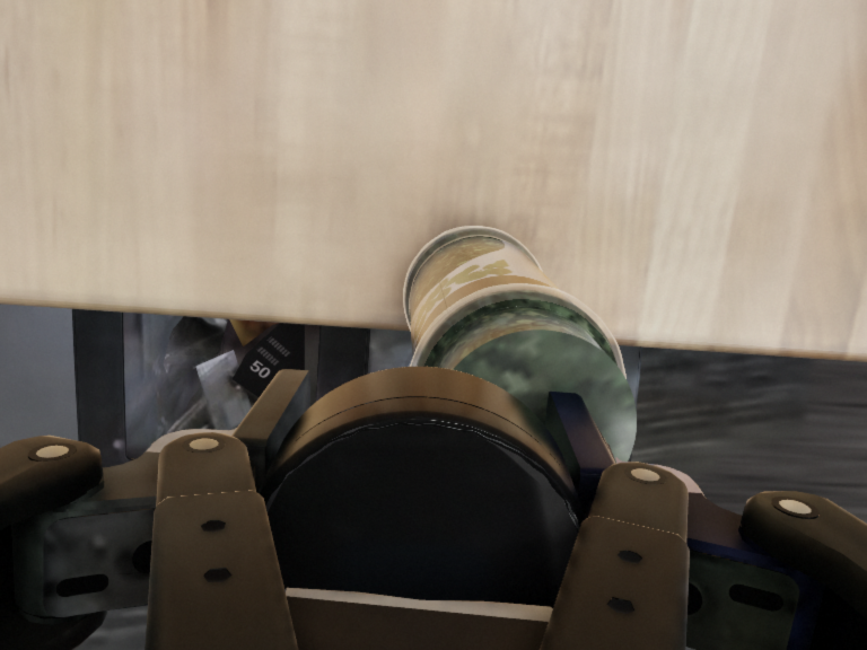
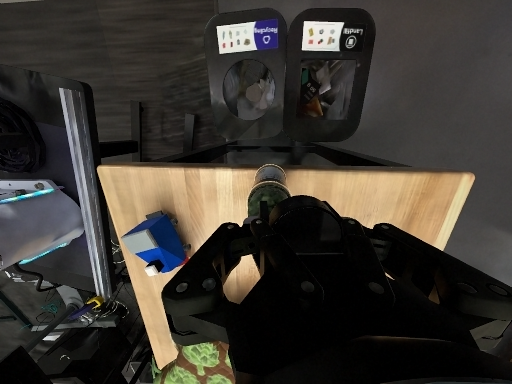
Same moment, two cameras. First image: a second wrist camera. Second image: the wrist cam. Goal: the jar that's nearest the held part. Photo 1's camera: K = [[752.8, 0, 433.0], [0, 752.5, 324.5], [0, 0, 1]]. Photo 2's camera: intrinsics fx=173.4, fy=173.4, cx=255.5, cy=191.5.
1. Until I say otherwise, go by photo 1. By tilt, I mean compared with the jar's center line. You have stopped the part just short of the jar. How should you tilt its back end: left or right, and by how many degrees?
Right, 3°

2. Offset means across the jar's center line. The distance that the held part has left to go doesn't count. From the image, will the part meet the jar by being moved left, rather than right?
No

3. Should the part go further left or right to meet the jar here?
right
